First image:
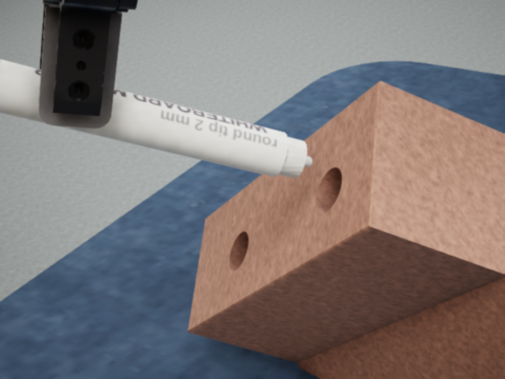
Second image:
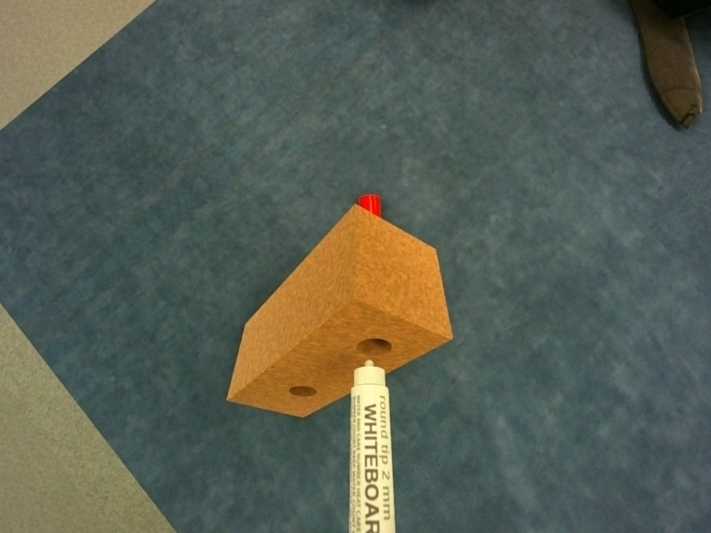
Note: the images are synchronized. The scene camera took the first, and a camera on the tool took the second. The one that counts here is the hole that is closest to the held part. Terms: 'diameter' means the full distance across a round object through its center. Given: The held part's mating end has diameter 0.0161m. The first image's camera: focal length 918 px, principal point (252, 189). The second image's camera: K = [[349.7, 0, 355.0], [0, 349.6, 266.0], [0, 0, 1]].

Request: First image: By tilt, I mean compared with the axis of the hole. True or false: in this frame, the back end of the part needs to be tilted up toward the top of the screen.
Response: True

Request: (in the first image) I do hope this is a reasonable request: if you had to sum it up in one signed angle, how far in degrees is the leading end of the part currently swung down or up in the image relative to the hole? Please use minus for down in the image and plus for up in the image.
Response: +6.2°

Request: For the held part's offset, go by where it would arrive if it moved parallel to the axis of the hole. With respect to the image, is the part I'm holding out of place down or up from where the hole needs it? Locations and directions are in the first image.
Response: up

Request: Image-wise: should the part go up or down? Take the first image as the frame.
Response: Down

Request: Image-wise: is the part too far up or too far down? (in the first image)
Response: Too far up

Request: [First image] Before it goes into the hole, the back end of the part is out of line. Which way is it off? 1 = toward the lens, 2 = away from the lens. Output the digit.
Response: 2

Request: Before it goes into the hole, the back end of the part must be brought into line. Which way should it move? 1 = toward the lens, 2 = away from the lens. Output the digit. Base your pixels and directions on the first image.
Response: 1

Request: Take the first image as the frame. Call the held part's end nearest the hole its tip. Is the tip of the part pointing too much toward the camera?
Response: Yes
